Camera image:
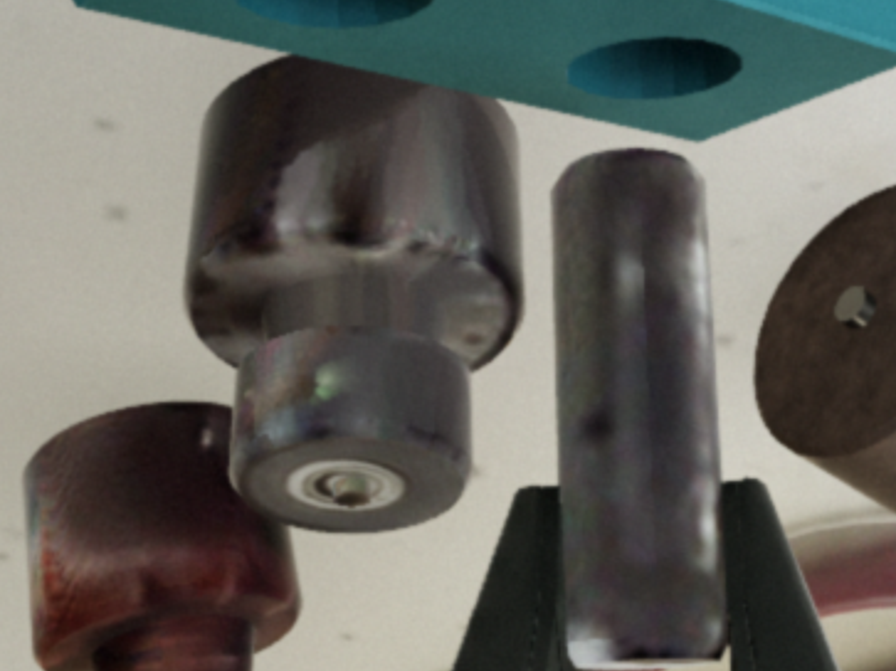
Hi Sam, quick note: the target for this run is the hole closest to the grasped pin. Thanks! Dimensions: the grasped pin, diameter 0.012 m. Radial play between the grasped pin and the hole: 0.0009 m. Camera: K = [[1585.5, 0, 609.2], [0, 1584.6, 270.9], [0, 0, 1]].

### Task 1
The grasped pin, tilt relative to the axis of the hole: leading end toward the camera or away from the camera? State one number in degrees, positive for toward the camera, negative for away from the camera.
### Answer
-4.9
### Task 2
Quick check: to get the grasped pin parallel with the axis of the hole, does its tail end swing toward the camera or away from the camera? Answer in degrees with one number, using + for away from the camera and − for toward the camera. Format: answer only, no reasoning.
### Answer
4.9
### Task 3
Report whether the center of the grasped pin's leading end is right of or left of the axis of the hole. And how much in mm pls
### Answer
Left, 2.5 mm
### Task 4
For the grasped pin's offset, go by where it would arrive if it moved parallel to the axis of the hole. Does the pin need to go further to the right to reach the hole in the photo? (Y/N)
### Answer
Y
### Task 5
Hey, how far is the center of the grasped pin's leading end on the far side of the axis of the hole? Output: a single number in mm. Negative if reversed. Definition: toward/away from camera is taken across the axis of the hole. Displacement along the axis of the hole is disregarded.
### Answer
0.5
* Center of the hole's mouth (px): [653, 70]
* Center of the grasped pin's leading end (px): [628, 172]
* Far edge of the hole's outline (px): [654, 99]
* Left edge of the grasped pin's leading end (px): [550, 176]
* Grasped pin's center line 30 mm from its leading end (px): [644, 557]
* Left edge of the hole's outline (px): [564, 75]
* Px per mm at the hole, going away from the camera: 4.4
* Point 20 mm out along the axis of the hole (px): [668, 317]
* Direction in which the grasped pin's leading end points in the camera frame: [-0.04, -0.95, 0.31]
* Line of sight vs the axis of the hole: 70.0°
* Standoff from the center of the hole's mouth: 8.2 mm
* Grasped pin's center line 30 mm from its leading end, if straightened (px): [649, 560]
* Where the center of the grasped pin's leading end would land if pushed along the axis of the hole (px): [622, 73]
